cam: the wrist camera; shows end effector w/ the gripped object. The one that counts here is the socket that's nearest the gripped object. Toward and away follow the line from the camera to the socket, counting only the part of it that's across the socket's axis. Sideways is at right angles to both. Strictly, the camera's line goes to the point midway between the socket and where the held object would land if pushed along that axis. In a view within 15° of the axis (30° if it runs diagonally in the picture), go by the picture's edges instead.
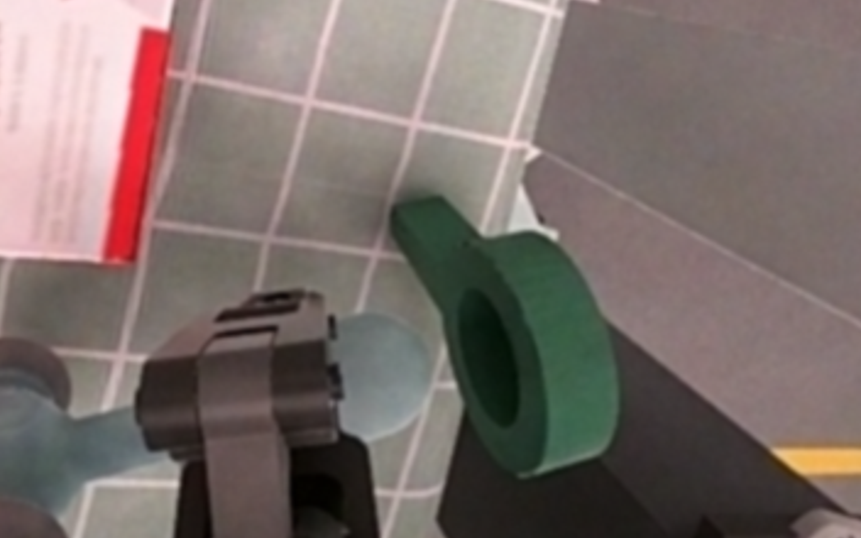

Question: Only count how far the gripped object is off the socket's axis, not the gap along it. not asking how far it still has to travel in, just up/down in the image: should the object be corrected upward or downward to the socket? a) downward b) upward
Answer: a
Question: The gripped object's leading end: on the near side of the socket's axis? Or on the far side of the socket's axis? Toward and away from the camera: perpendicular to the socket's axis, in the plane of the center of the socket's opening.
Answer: far side
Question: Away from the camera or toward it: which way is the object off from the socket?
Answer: away
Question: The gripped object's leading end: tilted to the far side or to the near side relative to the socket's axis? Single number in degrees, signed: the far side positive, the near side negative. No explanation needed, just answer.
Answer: 1
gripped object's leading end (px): (429, 358)
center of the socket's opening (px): (486, 356)
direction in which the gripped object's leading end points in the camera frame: [0.95, -0.16, 0.28]
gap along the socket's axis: 14.1 mm
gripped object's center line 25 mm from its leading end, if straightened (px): (340, 380)
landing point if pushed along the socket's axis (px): (477, 346)
